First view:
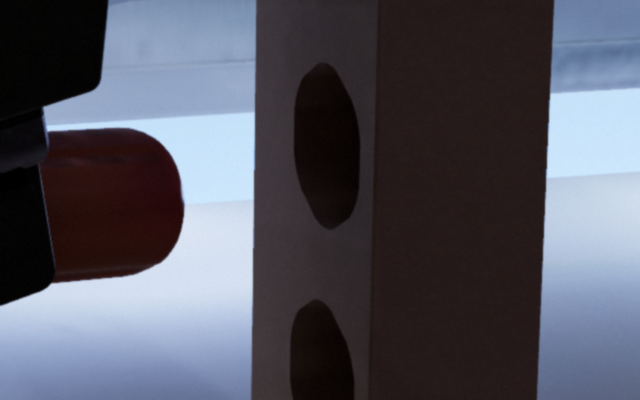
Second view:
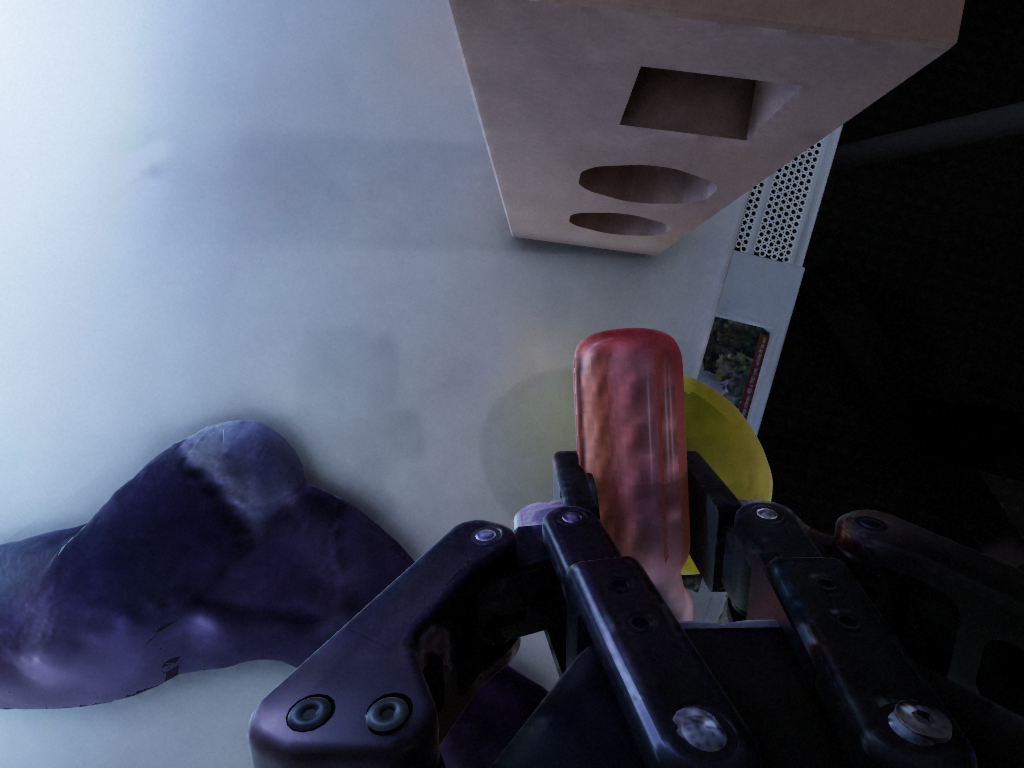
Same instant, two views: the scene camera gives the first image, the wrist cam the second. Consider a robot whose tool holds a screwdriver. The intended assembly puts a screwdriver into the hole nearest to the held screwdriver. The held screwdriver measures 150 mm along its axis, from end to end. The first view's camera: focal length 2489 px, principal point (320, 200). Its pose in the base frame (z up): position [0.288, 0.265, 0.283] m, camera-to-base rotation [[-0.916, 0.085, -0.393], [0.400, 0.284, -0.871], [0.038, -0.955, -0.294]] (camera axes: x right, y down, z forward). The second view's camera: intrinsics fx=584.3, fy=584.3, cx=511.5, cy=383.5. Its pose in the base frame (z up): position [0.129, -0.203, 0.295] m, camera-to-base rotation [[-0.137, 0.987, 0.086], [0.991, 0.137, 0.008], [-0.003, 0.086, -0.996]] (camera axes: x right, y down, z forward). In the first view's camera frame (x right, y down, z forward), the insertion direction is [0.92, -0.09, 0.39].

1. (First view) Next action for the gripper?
Tilt the screwdriver's rear end 12° away from the camera, pivoting on its leading end. Shift the screwdriver 8 mm up in the image. Then slide it straight in.
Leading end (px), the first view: (164, 198)
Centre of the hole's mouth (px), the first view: (325, 146)
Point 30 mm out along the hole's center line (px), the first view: (187, 157)
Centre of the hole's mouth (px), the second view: (645, 186)
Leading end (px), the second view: (624, 328)
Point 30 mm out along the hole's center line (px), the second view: (626, 306)
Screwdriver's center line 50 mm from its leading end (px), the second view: (633, 515)
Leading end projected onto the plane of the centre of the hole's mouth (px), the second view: (645, 194)
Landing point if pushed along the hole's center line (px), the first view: (327, 184)
